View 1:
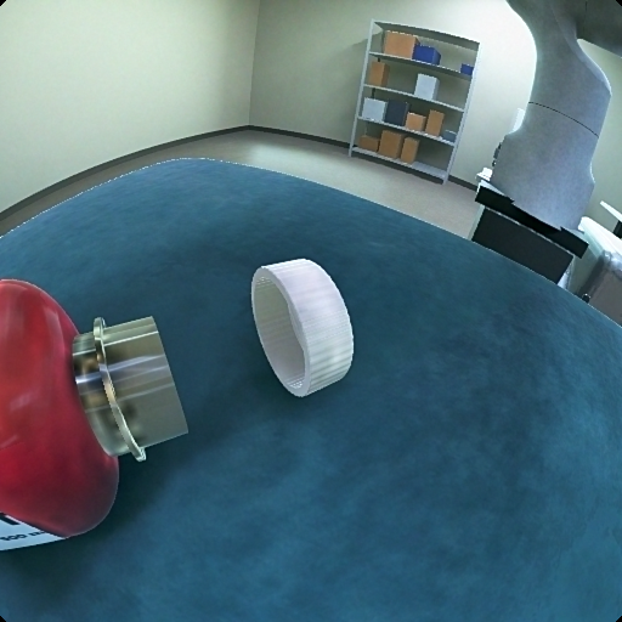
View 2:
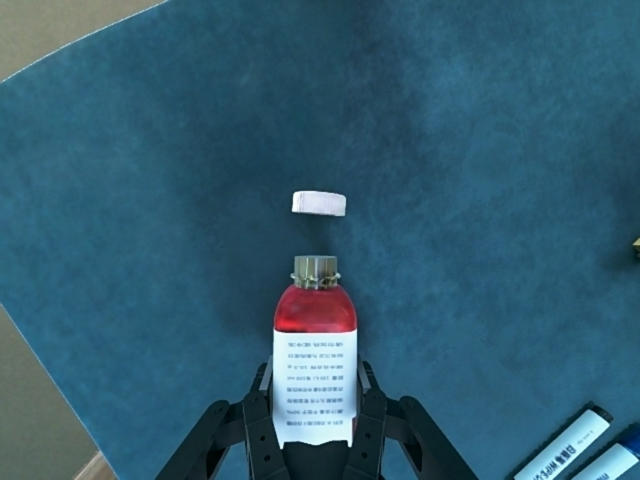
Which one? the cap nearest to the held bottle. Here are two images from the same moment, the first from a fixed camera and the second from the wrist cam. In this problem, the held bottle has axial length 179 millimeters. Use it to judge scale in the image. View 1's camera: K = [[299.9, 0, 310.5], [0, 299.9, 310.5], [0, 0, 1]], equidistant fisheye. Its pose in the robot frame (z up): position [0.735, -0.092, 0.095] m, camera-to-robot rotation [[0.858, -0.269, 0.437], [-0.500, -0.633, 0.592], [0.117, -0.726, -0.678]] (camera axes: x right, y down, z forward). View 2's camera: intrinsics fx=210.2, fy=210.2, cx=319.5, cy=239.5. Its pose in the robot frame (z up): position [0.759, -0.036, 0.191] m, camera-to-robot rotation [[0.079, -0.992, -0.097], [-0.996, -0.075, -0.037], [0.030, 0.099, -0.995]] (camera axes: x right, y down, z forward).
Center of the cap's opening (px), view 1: [276, 333]
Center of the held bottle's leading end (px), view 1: [167, 375]
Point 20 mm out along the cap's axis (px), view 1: [211, 355]
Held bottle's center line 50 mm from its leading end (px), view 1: [9, 420]
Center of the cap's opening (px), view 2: [318, 213]
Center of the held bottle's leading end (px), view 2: [315, 256]
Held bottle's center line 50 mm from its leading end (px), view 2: [315, 320]
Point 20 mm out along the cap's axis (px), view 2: [316, 239]
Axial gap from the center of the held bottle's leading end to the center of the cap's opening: 33.6 mm
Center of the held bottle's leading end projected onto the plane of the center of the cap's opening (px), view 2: [319, 213]
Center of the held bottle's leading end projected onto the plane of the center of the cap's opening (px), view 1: [276, 339]
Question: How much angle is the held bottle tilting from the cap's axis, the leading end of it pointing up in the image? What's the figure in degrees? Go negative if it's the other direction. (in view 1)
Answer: -1
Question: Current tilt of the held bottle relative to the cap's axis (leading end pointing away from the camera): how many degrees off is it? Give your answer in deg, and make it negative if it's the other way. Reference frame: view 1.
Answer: 8
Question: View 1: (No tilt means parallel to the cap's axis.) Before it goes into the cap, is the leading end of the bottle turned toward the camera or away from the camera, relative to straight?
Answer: away
